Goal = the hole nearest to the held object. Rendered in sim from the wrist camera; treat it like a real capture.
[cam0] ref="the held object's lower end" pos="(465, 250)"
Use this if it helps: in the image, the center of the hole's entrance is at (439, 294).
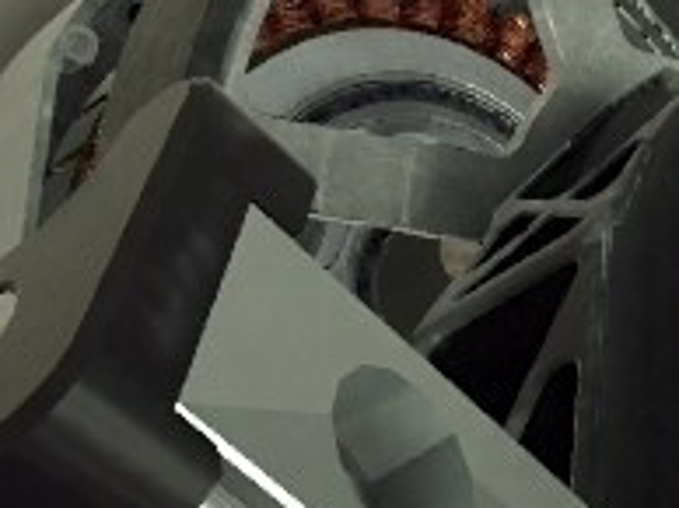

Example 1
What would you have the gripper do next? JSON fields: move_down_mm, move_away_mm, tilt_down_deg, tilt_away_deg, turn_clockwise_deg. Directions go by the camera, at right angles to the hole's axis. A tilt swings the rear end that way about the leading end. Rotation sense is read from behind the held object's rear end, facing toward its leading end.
{"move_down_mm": 3.3, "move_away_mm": 5.0, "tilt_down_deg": -8, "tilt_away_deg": 2, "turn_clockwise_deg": 0}

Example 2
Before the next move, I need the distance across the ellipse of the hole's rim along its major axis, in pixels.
142

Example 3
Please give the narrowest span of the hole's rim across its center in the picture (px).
117

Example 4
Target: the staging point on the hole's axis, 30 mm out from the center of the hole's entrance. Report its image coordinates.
(612, 235)

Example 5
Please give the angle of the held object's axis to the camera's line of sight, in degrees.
34

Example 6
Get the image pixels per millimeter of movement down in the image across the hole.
9.5

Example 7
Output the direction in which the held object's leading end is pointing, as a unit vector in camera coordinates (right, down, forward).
[-0.60, 0.11, 0.79]

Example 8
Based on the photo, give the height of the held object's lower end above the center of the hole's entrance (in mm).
14.2

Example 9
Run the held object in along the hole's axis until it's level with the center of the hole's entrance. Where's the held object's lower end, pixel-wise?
(391, 277)
